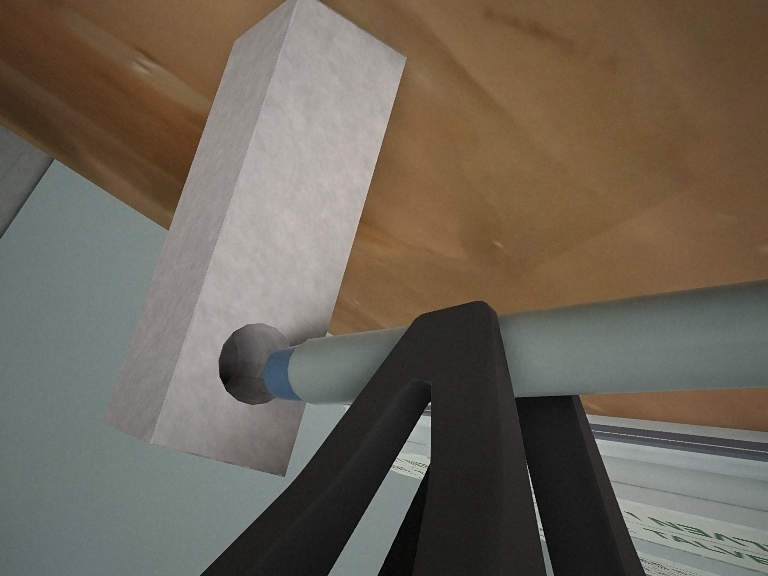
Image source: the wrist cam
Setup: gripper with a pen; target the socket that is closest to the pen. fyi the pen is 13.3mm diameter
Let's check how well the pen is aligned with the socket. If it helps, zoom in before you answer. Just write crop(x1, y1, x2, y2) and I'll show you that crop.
crop(160, 240, 450, 530)
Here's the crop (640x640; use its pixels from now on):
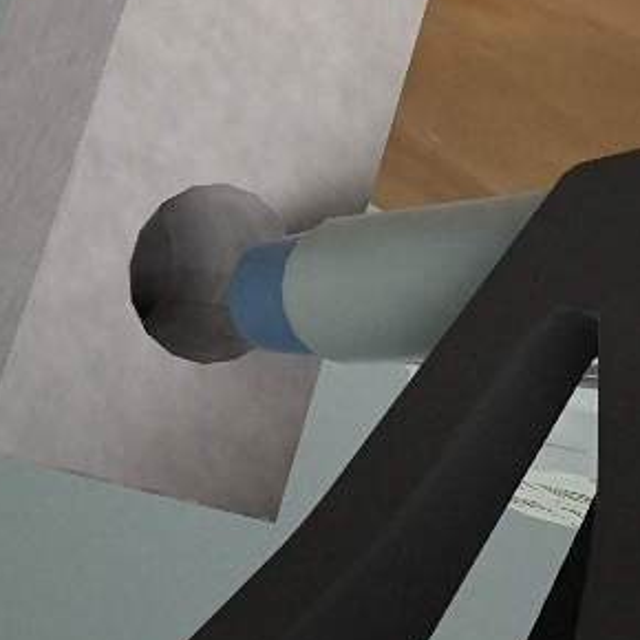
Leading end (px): [274, 296]
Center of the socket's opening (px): [214, 273]
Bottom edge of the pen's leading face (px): [270, 353]
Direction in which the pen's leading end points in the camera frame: [-0.70, 0.13, 0.70]
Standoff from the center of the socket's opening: 9 mm
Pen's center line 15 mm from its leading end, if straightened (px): [349, 306]
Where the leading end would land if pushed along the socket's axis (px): [234, 290]
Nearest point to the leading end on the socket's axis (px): [253, 277]

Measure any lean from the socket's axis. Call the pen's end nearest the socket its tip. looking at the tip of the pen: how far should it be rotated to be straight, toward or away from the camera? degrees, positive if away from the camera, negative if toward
+10°

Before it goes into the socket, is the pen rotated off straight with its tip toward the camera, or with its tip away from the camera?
It's rotated with its tip toward the camera.

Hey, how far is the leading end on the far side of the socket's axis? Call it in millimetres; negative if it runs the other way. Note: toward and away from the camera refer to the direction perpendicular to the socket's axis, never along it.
2

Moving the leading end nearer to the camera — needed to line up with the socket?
Yes

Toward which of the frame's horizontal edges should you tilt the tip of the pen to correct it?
Toward the top edge

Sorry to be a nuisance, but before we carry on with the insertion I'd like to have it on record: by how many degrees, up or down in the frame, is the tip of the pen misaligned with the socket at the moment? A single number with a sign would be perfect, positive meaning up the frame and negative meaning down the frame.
-7°
